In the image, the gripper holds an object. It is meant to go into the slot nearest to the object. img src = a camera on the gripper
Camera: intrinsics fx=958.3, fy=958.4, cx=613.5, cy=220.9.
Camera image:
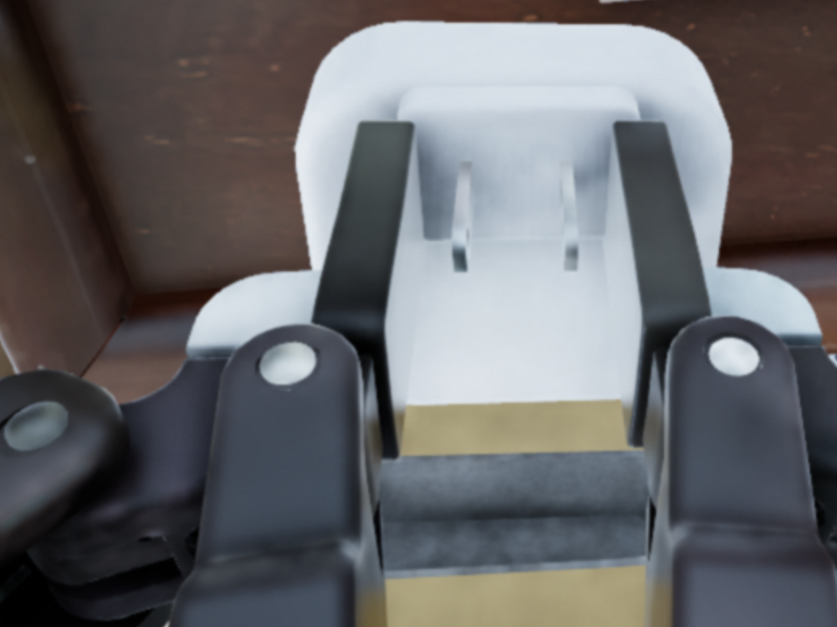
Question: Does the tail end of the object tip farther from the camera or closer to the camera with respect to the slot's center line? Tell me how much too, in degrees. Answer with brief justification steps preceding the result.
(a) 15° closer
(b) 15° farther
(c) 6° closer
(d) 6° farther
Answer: If it were straight, the object would be seen about 49° from end-on
It's seen about 43° from end-on
Its tail end leans 49 - 43 = 6° closer to the camera, so its leading end points farther from the camera
So: c

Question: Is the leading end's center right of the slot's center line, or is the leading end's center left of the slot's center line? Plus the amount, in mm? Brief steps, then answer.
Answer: Leading end at (516, 361), slot at (497, 510)
Gap along the axis ≈ 39.9 mm
Pushed straight in, it lands at (516, 519)
Its miss has a component of 18.9 px right
Scale that way ≈ 5.17 px/mm
Offset = 18.9 / 5.17 = 3.7 mm
So: Right, 3.7 mm

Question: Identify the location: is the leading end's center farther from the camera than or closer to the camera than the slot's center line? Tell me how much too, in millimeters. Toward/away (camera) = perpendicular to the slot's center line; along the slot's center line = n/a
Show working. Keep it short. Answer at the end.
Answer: Leading end at (516, 361), slot at (497, 510)
Gap along the axis ≈ 39.9 mm
Pushed straight in, it lands at (516, 519)
Its miss has a component of 10.2 px closer to the camera
Scale that way ≈ 4.07 px/mm
Offset = 10.2 / 4.07 = 2.5 mm
So: Closer, 2.5 mm

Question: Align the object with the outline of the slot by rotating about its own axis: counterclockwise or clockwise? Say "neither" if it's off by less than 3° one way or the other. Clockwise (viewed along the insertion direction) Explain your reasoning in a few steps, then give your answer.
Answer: Across its leading end, its midline runs from (386, 363) to (643, 360)
Matched to the slot, that would run from (386, 363) to (643, 359)
So it's rolled about 0°
So: neither
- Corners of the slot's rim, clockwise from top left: (336, 464), (653, 456), (671, 560), (313, 573)
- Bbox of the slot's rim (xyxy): [313, 456, 671, 573]
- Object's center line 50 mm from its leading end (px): (516, 113)
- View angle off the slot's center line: 41°
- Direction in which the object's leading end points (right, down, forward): [-0.06, 0.78, 0.62]
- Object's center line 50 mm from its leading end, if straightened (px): (517, 95)
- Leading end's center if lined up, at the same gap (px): (495, 352)
